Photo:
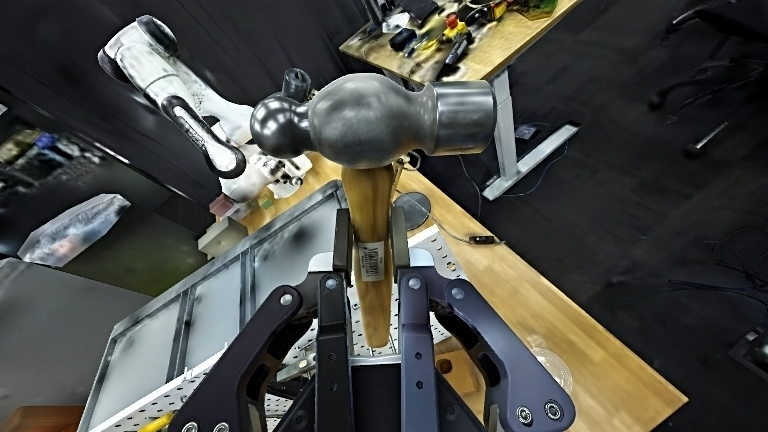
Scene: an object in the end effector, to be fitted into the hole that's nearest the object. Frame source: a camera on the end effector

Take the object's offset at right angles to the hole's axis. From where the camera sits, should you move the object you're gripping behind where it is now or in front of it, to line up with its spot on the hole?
Behind

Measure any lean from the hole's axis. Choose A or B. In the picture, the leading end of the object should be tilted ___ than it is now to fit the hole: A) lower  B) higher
B

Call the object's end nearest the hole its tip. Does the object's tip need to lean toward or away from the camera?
It needs to lean toward the camera.
